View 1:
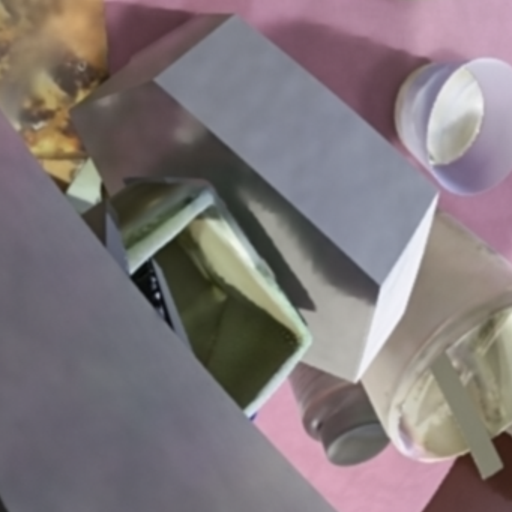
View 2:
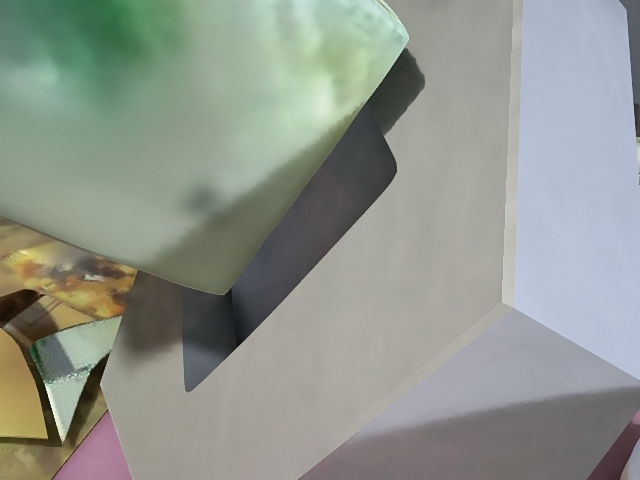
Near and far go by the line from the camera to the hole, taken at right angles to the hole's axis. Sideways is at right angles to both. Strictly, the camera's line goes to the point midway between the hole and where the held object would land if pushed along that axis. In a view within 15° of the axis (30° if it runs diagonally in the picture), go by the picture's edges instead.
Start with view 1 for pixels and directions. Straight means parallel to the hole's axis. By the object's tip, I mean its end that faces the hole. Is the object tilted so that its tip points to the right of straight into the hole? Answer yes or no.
yes

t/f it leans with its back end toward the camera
false

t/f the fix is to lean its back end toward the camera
true

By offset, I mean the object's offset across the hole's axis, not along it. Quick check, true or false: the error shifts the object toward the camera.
True

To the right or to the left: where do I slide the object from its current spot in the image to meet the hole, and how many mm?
To the left, 4.1 mm
